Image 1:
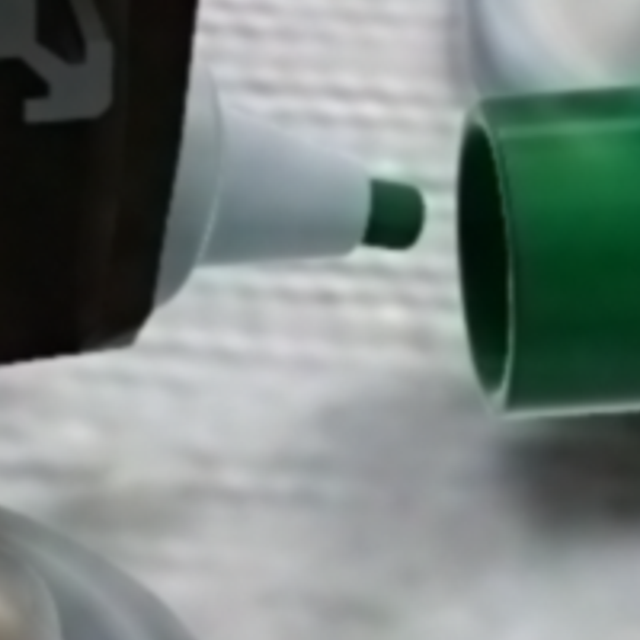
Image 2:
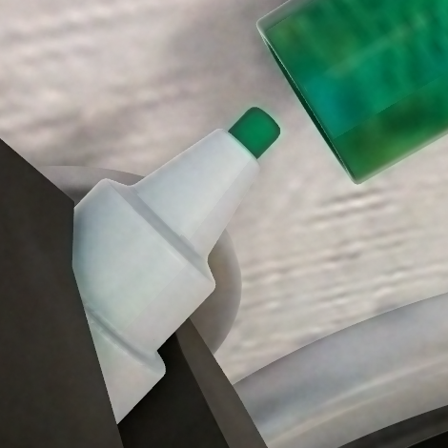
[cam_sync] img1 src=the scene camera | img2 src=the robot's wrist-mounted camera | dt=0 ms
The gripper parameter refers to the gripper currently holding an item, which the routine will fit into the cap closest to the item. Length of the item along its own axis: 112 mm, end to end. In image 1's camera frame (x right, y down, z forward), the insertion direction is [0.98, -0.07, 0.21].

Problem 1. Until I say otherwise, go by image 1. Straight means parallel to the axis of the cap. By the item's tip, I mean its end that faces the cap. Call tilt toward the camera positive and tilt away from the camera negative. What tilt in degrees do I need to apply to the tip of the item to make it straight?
+13°

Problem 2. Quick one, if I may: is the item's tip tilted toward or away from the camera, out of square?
Away

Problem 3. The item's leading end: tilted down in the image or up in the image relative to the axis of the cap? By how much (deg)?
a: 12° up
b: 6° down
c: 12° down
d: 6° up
c

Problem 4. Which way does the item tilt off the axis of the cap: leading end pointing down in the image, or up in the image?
down

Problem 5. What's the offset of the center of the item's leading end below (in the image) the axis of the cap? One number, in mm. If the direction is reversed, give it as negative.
-2.3

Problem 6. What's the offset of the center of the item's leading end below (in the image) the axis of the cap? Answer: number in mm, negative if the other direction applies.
-2.3

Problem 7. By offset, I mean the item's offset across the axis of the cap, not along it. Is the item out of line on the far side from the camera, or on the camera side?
On the far side from the camera, 1.1 mm.

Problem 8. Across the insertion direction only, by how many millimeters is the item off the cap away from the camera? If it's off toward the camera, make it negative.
+1.1 mm

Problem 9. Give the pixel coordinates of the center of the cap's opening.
(483, 258)

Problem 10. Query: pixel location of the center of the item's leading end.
(416, 219)

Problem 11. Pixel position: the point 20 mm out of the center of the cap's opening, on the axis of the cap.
(104, 283)

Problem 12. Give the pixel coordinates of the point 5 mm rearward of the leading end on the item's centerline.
(328, 205)

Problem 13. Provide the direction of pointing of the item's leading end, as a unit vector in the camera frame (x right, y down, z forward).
[0.90, 0.14, 0.42]

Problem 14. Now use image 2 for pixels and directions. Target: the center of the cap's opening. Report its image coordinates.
(304, 104)

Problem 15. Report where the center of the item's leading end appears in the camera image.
(269, 117)

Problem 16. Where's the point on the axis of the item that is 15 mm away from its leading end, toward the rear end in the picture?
(149, 242)

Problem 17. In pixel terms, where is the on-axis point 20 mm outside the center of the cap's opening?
(117, 218)

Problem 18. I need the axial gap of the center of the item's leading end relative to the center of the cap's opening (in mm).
3.2 mm

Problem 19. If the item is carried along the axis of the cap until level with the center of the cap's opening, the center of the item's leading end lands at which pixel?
(301, 97)

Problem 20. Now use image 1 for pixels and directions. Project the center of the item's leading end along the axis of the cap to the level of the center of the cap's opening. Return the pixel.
(476, 215)

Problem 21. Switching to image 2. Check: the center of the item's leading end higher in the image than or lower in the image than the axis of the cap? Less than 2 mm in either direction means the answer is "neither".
neither

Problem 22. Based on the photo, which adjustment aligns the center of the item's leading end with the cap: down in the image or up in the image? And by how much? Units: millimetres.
down, 0.7 mm
